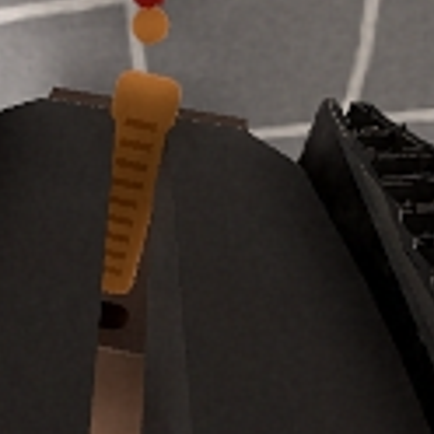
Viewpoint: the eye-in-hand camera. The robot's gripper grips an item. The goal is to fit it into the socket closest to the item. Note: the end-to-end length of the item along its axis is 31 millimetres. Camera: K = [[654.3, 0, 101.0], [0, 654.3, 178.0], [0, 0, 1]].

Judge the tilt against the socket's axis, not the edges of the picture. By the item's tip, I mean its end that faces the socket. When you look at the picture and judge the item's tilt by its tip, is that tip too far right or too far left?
The tip is too far left.

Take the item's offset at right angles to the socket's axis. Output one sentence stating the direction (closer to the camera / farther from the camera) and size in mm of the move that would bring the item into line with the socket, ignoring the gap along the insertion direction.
Move it 2.3 mm farther from the camera.

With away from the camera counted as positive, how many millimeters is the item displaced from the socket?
-2.3 mm

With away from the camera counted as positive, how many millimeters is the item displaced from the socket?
-2.3 mm
